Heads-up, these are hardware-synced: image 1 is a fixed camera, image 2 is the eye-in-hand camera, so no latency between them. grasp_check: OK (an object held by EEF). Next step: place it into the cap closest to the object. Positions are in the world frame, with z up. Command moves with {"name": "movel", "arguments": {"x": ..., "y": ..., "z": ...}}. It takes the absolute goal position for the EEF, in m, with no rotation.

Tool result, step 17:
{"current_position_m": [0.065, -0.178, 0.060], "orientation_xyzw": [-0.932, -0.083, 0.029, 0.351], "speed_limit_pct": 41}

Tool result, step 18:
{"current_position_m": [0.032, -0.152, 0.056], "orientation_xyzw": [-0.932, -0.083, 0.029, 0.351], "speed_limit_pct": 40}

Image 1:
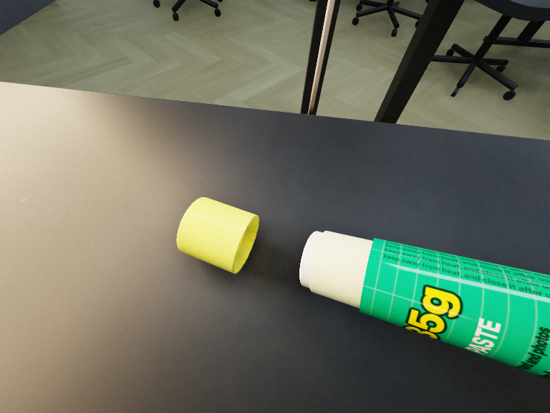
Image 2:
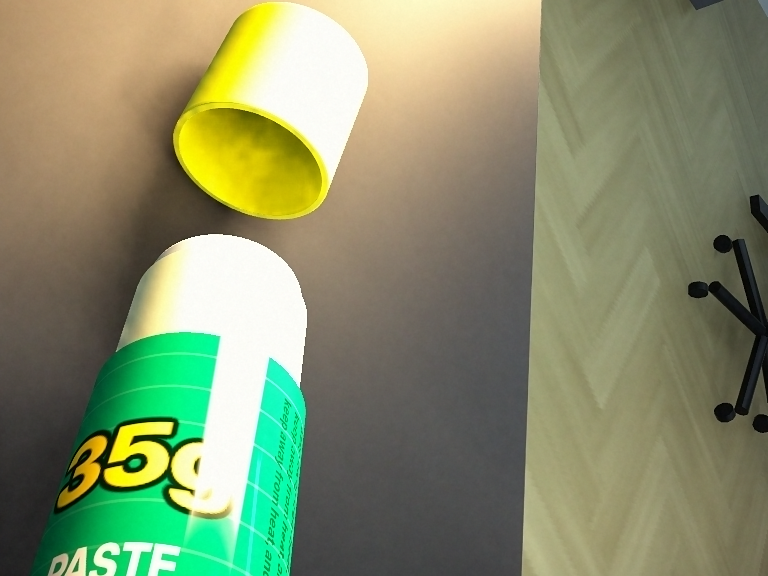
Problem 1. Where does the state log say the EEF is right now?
[0.032, -0.152, 0.056]
